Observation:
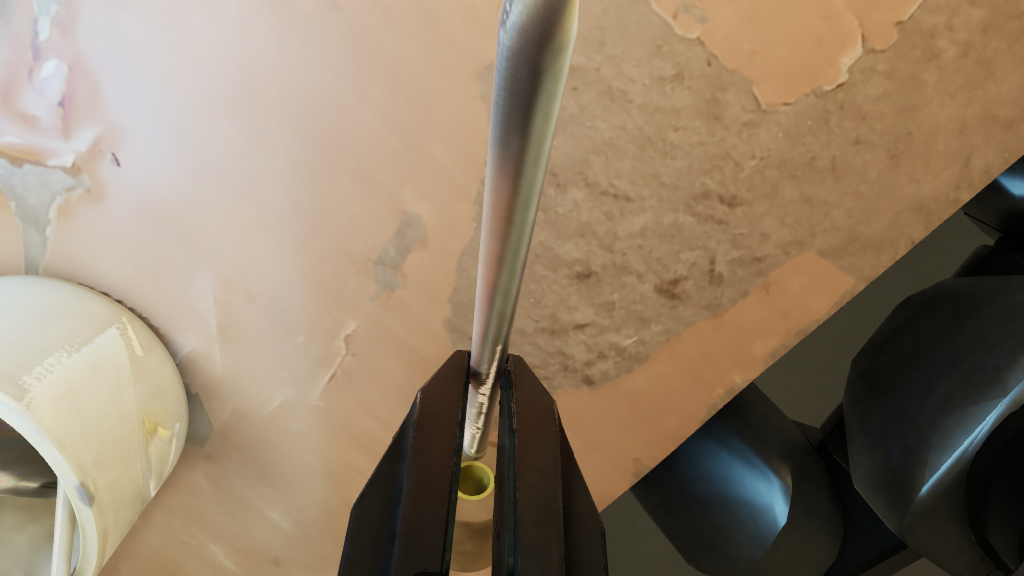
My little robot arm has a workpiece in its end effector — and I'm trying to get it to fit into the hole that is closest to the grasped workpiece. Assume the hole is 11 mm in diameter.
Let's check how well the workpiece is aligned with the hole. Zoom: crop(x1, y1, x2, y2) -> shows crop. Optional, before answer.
crop(320, 320, 530, 530)
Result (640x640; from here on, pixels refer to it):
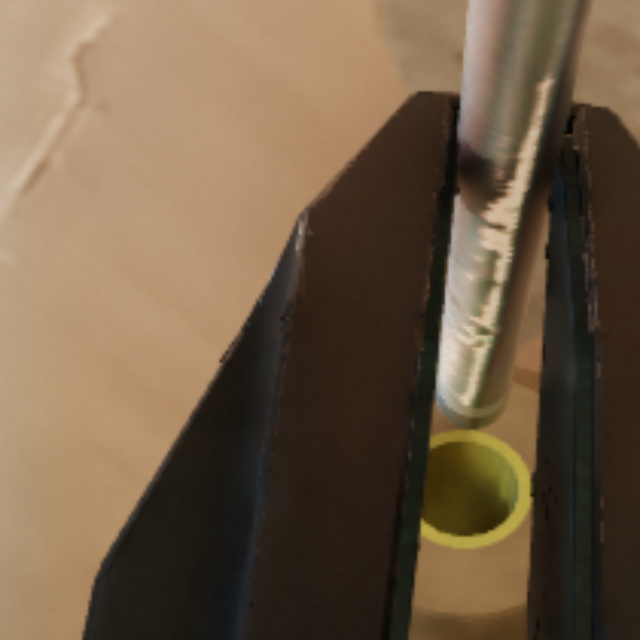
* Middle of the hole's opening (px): (463, 487)
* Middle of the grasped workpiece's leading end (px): (472, 392)
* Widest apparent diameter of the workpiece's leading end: 75 px
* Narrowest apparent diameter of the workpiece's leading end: 74 px
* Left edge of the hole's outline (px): (407, 482)
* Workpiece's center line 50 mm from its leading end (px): (494, 243)
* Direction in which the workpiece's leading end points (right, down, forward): [-0.08, 0.43, 0.90]
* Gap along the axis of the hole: 13.7 mm
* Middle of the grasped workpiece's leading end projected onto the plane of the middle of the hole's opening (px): (463, 474)
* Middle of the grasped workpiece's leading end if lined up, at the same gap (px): (472, 405)

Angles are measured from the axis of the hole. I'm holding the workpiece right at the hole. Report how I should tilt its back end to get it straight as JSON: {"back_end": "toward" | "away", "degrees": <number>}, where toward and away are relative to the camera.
{"back_end": "away", "degrees": 24}

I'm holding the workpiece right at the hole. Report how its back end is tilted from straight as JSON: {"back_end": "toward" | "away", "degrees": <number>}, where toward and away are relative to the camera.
{"back_end": "toward", "degrees": 24}

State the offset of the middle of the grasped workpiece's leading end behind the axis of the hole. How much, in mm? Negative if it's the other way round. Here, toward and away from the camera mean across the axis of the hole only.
1.5

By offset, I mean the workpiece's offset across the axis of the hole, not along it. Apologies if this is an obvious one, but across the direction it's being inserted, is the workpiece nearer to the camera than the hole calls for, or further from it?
further
